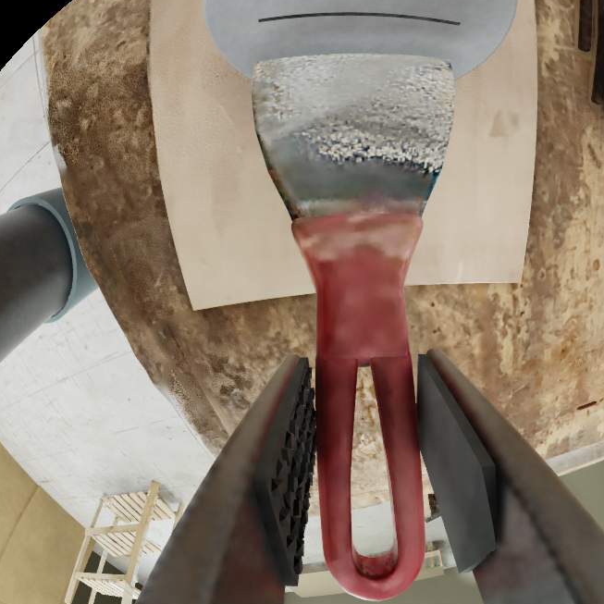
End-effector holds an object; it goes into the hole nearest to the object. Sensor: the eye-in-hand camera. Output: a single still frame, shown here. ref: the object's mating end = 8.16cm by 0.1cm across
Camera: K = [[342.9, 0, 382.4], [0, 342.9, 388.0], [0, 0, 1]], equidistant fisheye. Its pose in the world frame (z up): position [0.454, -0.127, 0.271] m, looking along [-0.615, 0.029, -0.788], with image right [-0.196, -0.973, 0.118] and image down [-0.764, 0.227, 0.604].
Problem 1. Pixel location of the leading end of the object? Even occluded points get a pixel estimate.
(353, 54)
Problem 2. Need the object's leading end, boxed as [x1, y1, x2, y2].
[254, 53, 450, 63]
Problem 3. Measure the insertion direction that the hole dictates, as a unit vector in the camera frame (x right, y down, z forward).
[-0.05, -1.00, -0.07]
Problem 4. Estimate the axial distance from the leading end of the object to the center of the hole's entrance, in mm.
13.8 mm
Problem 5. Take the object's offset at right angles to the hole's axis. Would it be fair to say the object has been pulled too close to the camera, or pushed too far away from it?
pushed
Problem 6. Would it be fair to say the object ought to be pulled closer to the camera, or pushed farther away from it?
pulled
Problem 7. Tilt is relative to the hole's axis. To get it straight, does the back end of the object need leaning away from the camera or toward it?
Away from the camera
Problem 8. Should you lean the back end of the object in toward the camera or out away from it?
away
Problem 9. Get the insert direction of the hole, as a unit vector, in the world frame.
[0.82, -0.18, -0.55]
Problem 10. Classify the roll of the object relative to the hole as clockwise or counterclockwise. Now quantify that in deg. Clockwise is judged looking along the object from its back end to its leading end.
Counterclockwise, 1°
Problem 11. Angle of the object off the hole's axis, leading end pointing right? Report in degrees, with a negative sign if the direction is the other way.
0
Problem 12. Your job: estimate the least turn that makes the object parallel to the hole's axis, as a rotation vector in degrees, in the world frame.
[-1, -4, 0]
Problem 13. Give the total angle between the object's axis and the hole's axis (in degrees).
4°
